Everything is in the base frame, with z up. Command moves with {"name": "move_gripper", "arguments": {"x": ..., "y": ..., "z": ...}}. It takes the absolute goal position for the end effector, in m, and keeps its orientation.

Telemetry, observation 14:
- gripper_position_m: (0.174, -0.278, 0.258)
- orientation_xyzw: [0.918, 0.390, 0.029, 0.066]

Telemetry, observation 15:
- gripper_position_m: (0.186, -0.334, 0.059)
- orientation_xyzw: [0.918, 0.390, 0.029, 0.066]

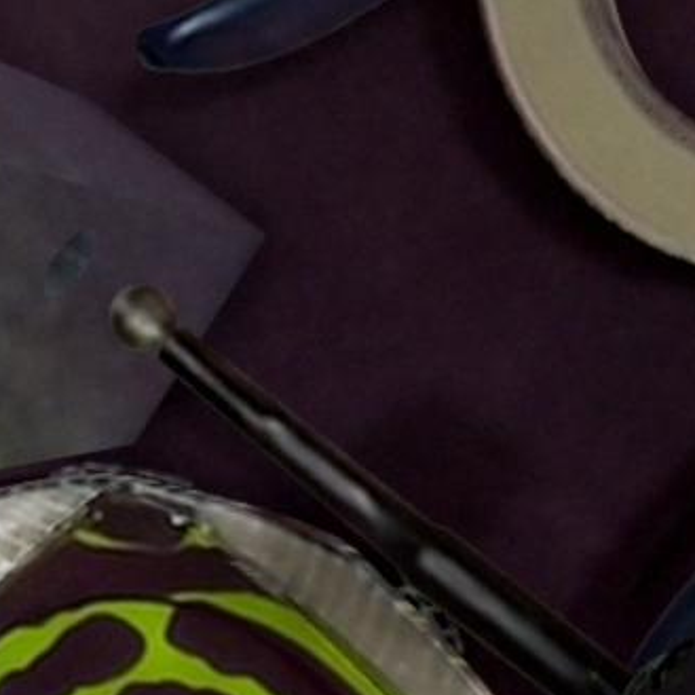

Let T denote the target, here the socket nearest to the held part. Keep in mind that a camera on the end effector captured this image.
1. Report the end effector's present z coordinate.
0.059 m
